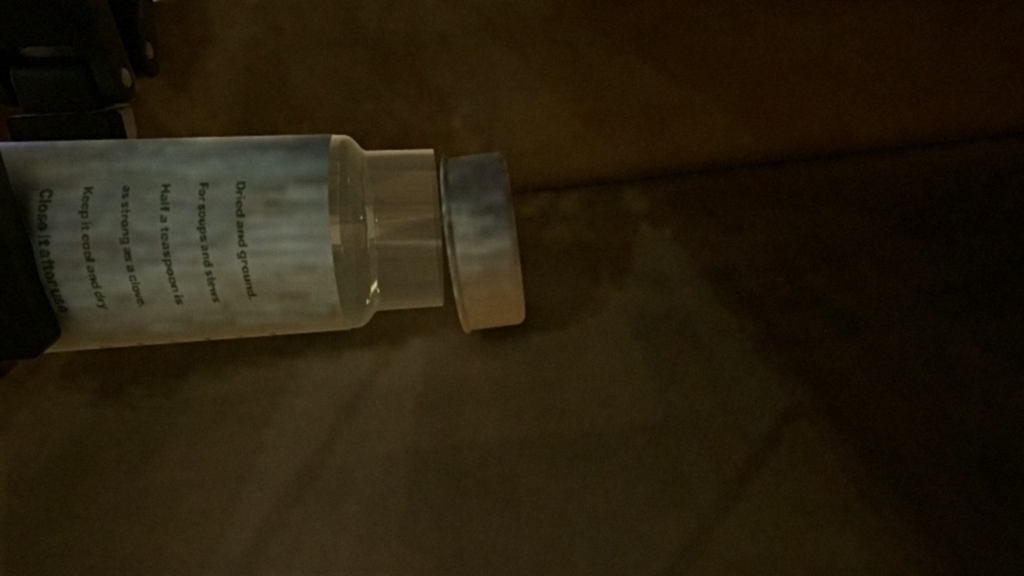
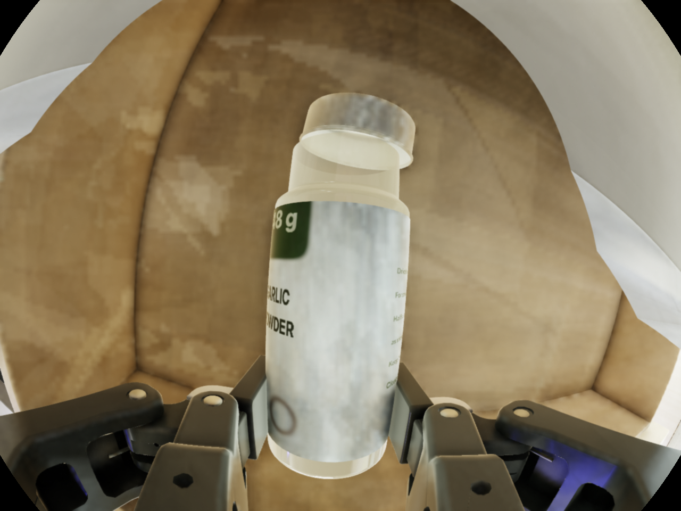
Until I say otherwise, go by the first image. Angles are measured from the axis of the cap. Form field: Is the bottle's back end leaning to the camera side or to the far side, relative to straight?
The back end leans 8° to the camera side.

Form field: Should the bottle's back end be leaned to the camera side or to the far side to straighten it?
The back end should be leaned 8° to the far side.

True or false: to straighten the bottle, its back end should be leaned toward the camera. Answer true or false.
false

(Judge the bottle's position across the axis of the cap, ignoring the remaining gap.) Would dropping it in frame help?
Yes

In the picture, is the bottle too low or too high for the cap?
It's too high in the picture.

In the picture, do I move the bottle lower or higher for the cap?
Move it lower in the picture.

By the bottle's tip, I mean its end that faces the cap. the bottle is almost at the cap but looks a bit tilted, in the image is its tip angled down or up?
its tip is angled down.

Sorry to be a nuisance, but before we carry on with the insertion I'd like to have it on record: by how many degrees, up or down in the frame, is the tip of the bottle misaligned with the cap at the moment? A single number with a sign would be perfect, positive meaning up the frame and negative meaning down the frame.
-4°

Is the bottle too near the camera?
No

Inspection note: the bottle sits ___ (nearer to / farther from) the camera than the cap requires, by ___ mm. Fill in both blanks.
Farther from, 1.6 mm
